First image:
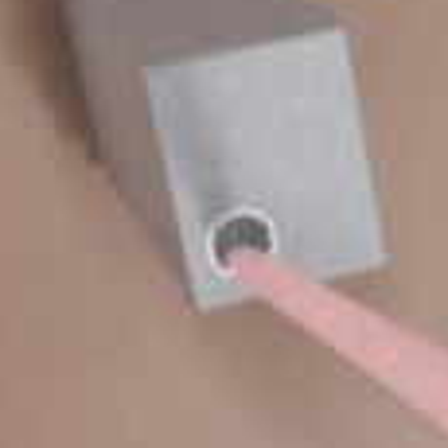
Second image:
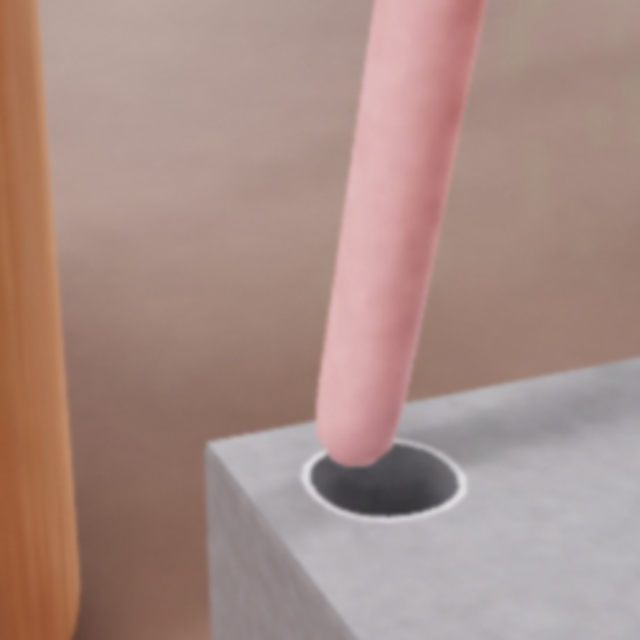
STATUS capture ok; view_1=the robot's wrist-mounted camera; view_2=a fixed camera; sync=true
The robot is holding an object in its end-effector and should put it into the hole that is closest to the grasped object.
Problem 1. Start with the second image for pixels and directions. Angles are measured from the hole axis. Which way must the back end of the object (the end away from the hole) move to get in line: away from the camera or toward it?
Away from the camera
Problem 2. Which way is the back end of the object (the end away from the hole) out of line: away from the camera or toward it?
Toward it
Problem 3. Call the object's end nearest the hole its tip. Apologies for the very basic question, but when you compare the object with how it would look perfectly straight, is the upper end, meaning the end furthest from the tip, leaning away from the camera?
No
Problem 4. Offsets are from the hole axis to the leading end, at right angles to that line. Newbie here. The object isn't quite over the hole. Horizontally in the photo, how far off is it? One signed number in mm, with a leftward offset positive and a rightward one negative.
+1.7 mm
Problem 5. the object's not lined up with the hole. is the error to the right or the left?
to the left
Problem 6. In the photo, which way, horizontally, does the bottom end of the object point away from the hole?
Left
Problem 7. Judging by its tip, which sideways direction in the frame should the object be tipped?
Right
